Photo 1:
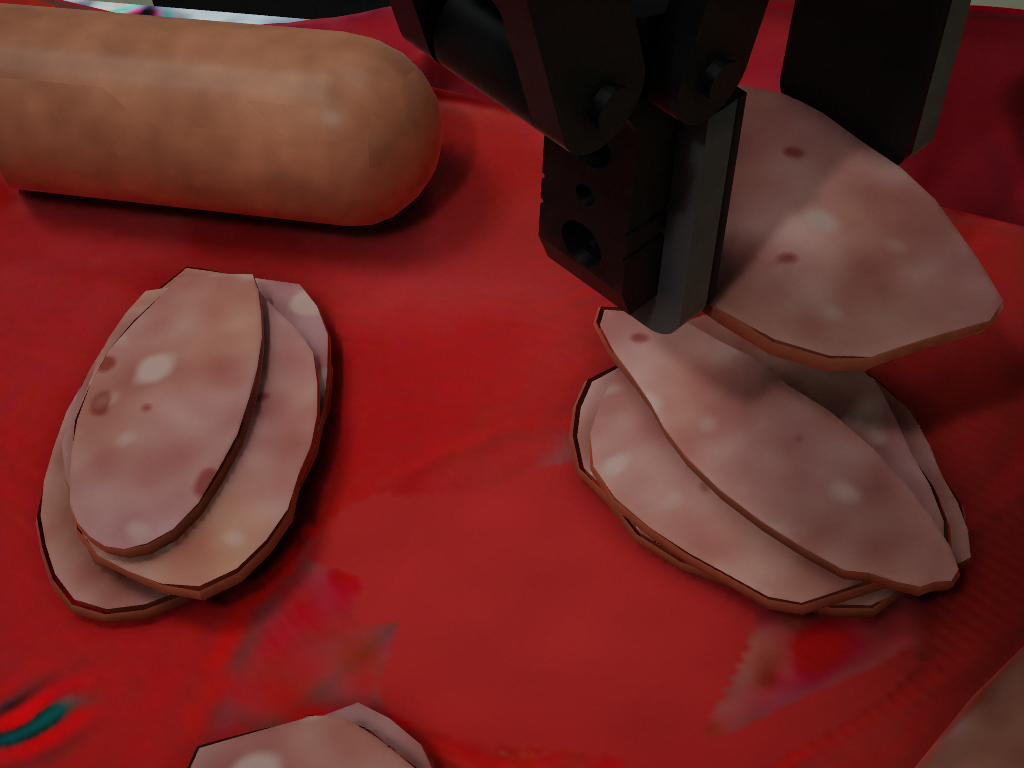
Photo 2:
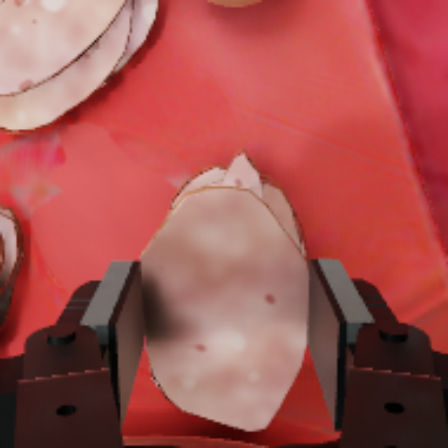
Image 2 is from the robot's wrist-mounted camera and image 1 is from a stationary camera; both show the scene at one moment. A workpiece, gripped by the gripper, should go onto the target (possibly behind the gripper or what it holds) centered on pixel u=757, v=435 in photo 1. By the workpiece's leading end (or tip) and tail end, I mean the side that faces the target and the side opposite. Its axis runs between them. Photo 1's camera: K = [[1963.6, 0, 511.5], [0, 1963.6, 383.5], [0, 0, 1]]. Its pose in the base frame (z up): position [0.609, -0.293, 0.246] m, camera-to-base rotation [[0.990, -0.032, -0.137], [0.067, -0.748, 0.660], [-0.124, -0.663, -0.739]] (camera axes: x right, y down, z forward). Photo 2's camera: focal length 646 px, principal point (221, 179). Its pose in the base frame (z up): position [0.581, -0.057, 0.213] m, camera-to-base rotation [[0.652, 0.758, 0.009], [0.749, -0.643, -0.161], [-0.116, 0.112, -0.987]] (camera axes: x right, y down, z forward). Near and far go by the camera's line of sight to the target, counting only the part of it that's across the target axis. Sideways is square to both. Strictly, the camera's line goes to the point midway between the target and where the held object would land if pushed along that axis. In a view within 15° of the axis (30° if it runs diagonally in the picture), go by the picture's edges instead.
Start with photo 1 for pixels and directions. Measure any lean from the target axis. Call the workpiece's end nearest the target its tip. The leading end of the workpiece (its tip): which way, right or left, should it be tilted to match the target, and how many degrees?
Right, 11°
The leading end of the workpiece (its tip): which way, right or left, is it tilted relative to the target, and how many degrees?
Left, 11°
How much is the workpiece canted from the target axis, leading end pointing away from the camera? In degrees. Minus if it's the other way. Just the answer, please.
1
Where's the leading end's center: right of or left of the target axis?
right
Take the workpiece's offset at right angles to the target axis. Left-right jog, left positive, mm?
2.3 mm
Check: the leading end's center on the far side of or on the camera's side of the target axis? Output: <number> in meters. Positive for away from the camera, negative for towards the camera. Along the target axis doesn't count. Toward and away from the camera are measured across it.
0.0034
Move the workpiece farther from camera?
No
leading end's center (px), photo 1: (764, 221)
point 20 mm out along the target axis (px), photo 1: (752, 343)
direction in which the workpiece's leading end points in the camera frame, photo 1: [-0.07, 0.65, 0.76]
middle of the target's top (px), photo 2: (225, 271)
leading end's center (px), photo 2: (224, 311)
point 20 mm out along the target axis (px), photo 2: (217, 289)
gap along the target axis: 0.0401 m
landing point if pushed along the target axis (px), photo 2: (239, 269)
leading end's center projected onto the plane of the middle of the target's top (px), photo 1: (771, 417)
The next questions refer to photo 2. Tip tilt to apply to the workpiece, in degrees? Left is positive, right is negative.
-10°
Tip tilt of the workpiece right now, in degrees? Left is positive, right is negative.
+10°
